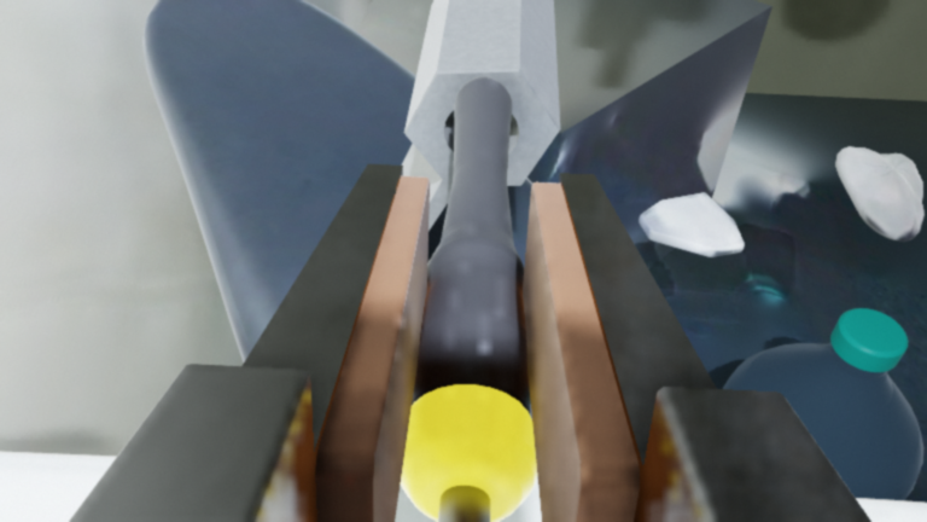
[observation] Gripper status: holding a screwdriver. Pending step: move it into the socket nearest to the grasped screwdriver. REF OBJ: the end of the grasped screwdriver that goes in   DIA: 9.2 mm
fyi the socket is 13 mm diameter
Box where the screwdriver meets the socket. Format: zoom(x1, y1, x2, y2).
zoom(320, 0, 600, 280)
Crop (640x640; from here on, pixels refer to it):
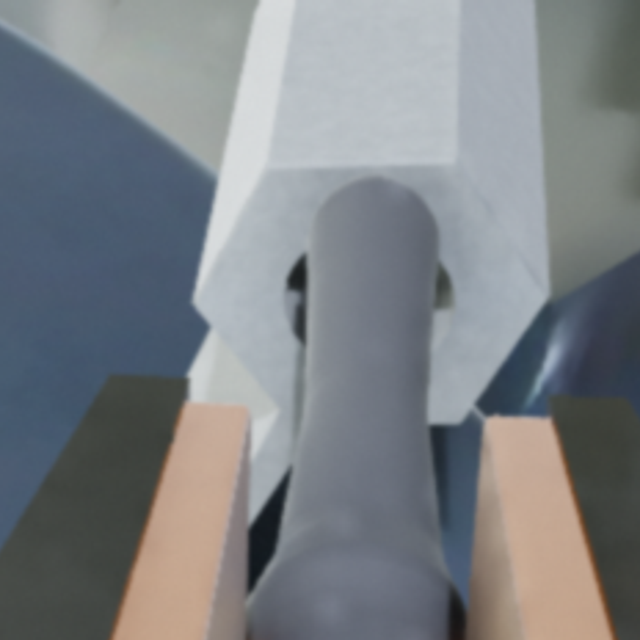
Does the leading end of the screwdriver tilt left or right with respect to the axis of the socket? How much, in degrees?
Left, 1 degree
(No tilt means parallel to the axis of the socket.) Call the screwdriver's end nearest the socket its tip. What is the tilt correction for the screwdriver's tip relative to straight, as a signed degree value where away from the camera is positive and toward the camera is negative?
-4°
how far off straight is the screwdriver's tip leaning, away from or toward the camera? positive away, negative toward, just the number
+4°
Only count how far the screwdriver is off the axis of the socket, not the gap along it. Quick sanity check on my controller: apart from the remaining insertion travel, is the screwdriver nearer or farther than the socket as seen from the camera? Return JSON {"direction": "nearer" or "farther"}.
{"direction": "nearer"}
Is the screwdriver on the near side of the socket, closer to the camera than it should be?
Yes
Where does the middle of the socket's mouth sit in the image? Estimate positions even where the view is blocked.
(369, 303)
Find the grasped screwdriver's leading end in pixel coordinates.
(375, 212)
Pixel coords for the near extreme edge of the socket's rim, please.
(375, 228)
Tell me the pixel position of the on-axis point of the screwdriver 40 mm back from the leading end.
(359, 546)
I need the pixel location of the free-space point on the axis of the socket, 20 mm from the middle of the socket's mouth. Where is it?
(355, 467)
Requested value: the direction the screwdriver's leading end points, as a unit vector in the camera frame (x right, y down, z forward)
[0.04, -0.62, 0.78]
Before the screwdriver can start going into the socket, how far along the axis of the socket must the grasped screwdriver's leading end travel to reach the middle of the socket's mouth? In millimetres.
1.7 mm
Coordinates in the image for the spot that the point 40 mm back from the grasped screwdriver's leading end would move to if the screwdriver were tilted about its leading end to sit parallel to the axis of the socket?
(343, 588)
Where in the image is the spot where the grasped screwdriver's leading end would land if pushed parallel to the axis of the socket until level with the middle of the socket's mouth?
(376, 200)
